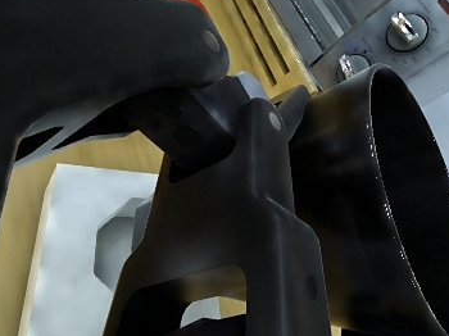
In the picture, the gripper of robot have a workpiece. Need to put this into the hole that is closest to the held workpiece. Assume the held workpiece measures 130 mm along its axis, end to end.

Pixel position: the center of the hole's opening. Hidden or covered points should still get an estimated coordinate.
(151, 246)

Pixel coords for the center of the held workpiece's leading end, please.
(176, 230)

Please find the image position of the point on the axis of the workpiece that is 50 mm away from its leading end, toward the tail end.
(237, 220)

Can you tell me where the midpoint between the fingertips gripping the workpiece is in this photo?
(331, 182)

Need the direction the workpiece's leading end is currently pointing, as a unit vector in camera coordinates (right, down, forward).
[-0.74, 0.29, 0.61]

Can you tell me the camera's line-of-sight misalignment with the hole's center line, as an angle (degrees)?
25°

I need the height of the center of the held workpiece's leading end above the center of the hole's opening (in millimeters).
14 mm

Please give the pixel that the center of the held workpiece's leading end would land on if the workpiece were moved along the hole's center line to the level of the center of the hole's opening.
(165, 238)

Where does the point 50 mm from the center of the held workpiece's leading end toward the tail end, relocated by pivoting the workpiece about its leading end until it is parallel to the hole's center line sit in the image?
(224, 196)

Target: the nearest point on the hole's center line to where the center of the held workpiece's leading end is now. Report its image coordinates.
(161, 239)

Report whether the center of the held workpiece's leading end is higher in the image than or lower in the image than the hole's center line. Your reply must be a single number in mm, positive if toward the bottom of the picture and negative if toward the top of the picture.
-6

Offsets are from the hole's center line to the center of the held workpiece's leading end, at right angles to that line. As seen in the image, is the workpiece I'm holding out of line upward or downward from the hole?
upward

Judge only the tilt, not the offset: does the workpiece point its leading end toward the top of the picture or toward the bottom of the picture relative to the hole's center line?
up

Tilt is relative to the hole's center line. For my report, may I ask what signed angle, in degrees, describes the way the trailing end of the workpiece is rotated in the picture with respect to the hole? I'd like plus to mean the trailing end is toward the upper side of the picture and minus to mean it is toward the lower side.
-10°
